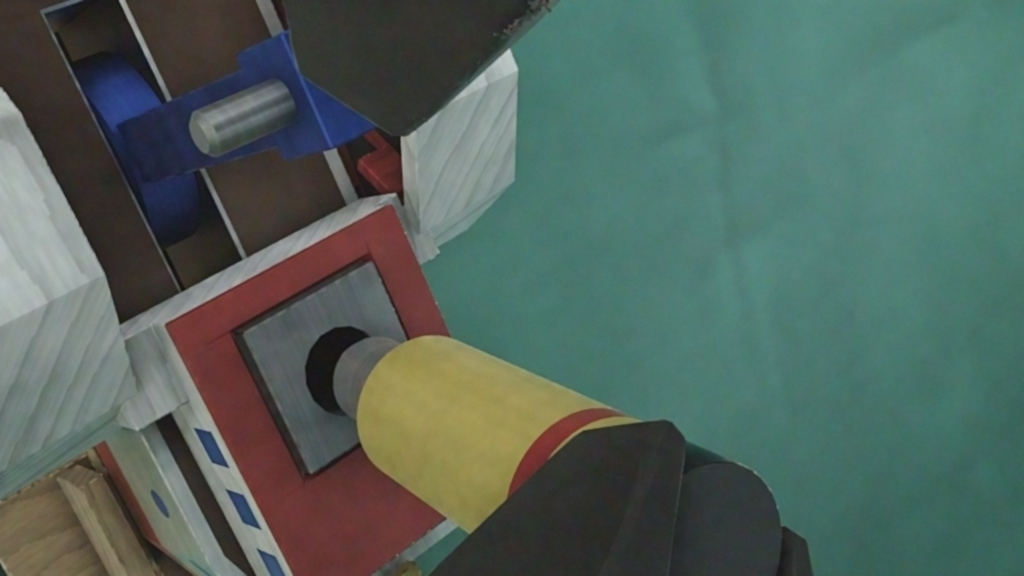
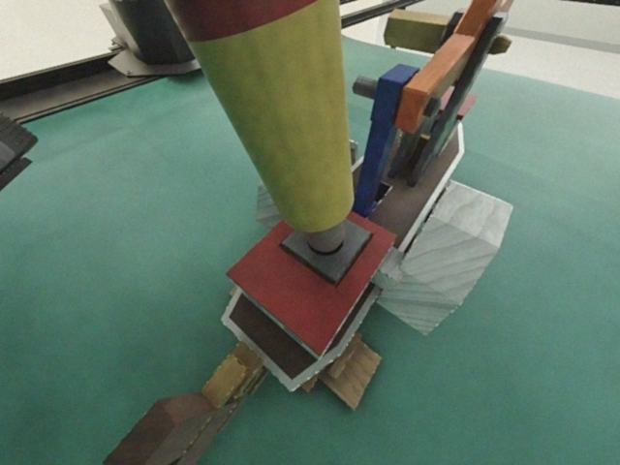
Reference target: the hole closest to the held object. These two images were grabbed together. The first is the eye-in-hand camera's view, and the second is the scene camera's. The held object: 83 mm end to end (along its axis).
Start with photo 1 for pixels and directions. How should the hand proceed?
Swing the held object's rear end 11 degrees toward the top of the picture and 3 degrees further from the camera, pivoting on its leading end. Move the held object 2 mm nearer to the camera. Then guide it straight in.

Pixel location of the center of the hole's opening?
[345, 370]

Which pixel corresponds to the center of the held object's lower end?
[366, 374]

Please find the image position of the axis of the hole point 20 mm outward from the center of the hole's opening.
[408, 377]

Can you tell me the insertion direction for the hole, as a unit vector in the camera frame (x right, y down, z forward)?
[-0.59, 0.01, 0.81]

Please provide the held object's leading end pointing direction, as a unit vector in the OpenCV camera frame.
[-0.52, -0.17, 0.84]

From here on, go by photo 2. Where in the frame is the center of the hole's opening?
[325, 239]

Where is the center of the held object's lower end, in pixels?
[326, 238]

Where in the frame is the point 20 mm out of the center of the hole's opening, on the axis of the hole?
[327, 205]

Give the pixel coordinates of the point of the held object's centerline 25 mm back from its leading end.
[313, 192]

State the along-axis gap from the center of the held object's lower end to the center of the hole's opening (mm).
4 mm

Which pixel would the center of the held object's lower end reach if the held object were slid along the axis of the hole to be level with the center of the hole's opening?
[326, 243]

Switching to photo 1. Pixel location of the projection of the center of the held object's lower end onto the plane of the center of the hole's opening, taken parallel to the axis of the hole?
[355, 373]

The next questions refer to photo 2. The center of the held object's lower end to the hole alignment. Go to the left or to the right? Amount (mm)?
0 mm
